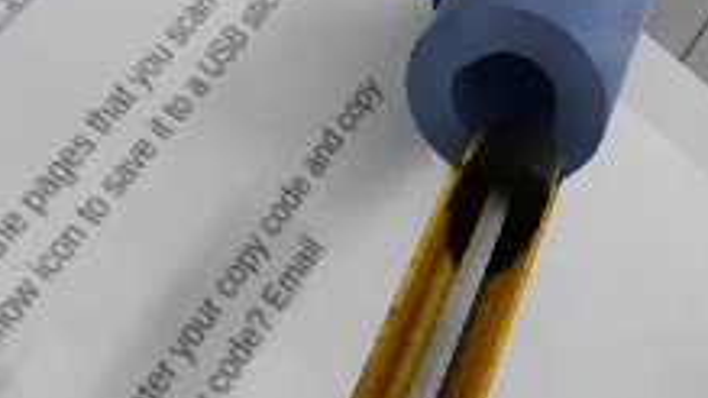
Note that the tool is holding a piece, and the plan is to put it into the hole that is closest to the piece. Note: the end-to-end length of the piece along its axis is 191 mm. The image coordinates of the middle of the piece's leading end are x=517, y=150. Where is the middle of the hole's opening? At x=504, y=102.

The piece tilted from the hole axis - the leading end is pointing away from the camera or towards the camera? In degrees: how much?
6° towards
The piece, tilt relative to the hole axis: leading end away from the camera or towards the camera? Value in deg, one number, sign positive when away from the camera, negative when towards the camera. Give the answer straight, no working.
-6
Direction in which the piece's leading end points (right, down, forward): [0.29, -0.76, 0.58]
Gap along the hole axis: 4.9 mm
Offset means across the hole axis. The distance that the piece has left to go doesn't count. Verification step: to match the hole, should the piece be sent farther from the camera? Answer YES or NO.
NO
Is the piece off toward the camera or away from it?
away
